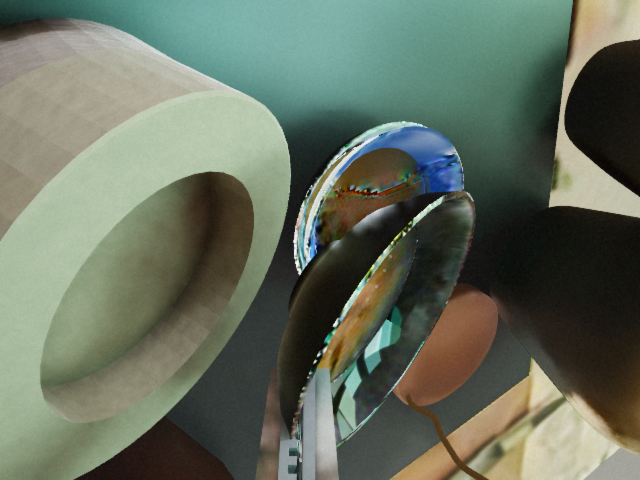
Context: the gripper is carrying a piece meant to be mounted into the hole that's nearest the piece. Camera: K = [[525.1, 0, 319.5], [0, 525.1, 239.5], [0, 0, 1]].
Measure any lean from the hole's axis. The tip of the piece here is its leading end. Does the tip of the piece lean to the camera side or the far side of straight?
It leans to the far side, by 8°.
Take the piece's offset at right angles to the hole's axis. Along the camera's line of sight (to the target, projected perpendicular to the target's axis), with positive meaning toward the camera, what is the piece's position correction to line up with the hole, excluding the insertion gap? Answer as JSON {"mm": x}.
{"mm": 27.3}
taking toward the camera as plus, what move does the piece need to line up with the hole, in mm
+27.3 mm
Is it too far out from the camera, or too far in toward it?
Too far out from the camera, 27.3 mm.
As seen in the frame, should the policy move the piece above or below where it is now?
Below
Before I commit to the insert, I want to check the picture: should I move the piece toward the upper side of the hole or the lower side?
Move it toward the lower side in the picture.
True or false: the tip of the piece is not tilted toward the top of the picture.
False
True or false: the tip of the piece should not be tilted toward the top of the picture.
True
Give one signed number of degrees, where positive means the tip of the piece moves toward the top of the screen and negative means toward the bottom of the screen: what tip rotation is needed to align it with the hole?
-3
